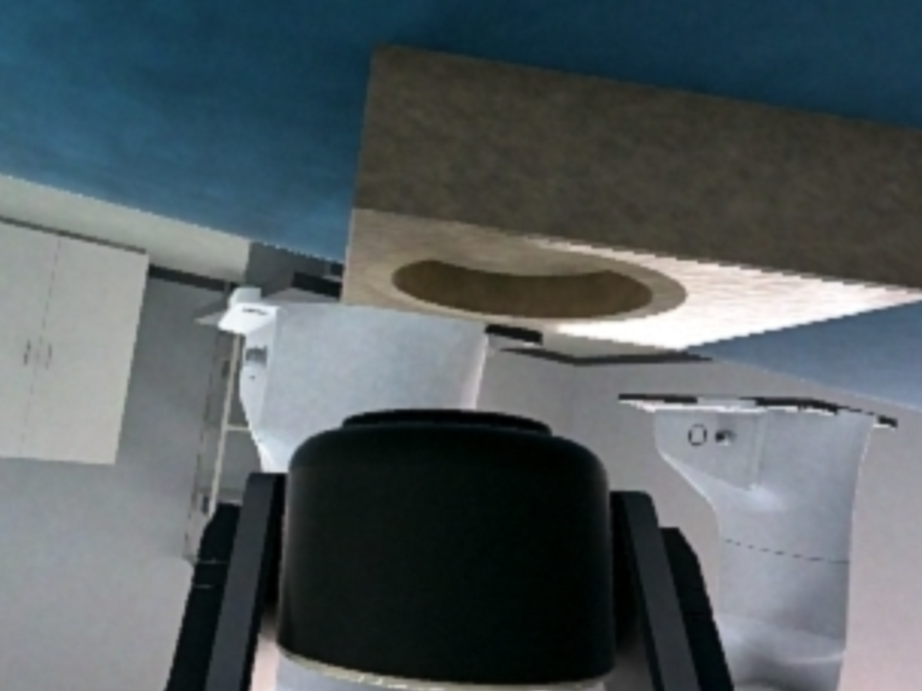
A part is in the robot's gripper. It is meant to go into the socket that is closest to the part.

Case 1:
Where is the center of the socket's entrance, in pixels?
(515,292)
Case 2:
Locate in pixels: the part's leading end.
(444,427)
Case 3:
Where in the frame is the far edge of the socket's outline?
(508,316)
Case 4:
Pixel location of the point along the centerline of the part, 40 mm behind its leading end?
(440,653)
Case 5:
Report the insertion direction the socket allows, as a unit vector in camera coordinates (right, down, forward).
[0.12, -0.99, 0.11]
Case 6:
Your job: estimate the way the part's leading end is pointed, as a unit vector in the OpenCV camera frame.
[0.05, -0.96, 0.27]
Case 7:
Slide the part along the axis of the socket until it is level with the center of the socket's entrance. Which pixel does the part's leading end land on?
(463,253)
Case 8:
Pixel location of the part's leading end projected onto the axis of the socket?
(501,435)
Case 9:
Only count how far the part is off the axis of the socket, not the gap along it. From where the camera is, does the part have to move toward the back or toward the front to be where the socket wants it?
back
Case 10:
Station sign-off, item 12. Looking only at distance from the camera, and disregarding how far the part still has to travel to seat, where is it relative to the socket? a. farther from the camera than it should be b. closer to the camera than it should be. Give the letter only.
b
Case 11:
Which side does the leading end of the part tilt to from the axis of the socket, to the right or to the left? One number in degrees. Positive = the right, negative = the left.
-6
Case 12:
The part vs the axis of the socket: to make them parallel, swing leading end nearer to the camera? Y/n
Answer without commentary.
yes
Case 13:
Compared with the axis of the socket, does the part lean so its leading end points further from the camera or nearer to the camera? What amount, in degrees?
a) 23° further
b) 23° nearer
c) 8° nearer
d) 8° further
d
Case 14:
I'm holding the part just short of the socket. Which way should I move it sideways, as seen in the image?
Right.
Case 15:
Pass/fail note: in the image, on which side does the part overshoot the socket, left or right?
Left
